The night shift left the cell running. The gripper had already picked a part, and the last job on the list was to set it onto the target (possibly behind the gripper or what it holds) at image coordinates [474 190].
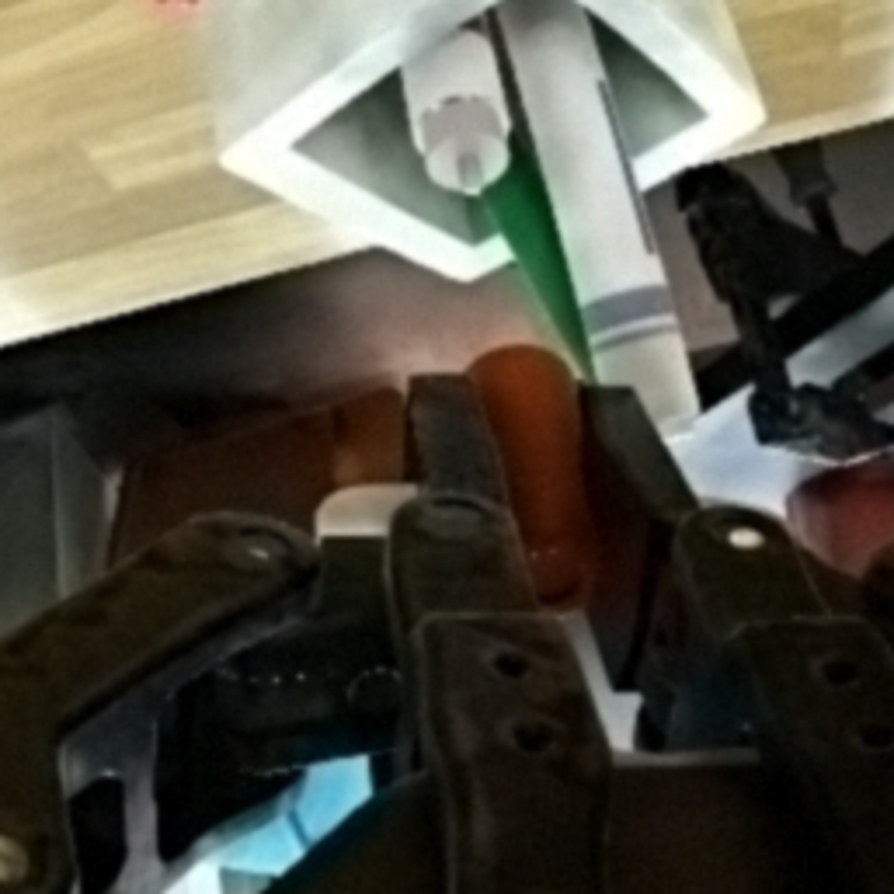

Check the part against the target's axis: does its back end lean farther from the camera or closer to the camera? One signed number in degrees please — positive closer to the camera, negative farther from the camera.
26
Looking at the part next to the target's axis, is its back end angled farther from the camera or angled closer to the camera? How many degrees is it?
26° closer
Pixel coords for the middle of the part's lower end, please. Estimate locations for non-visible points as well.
(515, 392)
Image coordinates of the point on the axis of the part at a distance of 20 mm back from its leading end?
(534, 499)
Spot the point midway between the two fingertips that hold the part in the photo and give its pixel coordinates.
(519, 450)
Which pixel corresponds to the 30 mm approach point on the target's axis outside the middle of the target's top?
(516, 381)
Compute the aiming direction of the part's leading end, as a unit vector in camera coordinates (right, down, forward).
[0.03, -0.62, 0.78]
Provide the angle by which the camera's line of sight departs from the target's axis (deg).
57
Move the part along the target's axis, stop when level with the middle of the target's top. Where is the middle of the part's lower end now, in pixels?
(471, 190)
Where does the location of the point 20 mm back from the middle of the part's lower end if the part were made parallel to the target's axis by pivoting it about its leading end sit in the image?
(544, 536)
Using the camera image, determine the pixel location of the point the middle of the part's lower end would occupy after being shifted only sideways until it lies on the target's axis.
(518, 392)
